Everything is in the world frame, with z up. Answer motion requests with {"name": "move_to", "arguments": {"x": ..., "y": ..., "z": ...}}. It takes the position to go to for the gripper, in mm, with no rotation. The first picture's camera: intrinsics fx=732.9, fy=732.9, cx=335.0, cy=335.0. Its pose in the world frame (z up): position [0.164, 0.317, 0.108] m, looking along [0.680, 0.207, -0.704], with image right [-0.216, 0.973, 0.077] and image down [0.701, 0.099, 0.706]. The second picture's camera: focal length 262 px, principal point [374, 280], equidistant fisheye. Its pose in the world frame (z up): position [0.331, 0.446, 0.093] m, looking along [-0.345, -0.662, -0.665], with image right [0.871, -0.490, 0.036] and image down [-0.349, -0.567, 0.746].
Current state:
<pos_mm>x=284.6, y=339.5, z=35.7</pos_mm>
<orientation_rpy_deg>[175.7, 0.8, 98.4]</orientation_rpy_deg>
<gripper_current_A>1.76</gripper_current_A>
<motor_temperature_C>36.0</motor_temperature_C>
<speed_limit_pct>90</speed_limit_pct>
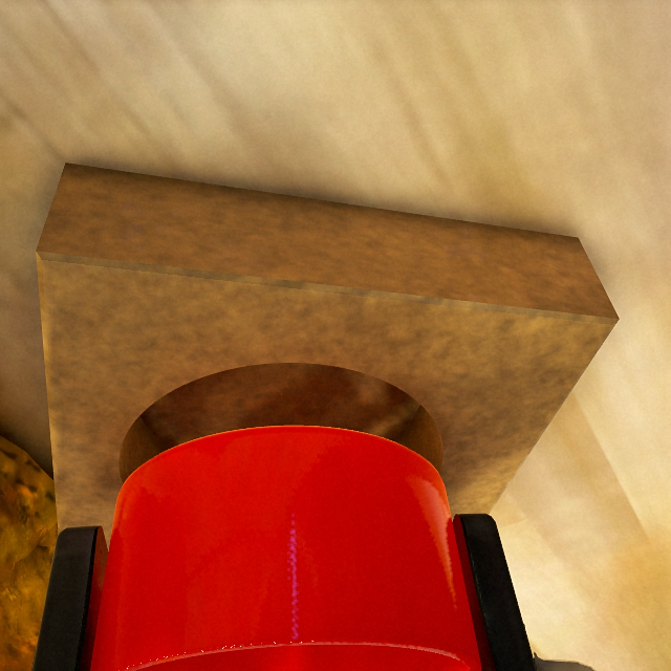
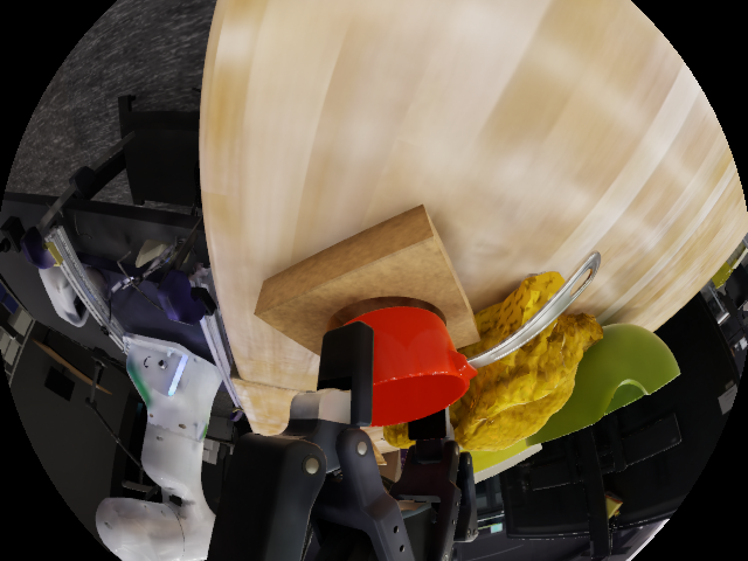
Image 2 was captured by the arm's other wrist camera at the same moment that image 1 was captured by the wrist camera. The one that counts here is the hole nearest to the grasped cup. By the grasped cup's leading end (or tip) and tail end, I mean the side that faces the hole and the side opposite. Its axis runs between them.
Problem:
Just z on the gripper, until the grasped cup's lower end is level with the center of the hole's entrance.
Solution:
{"name": "move_to", "arguments": {"x": 284.6, "y": 339.5, "z": 29.4}}
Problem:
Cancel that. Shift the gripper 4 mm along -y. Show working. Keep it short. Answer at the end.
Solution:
Now at x=284.6, y=339.5, z=35.7
Move by x=0.0, y=-4.0, z=0.0
x: 284.6 + 0.0 = 284.6
y: 339.5 - 4.0 = 335.5
z: 35.7 + 0.0 = 35.7
Final answer: {"name": "move_to", "arguments": {"x": 284.6, "y": 335.5, "z": 35.7}}
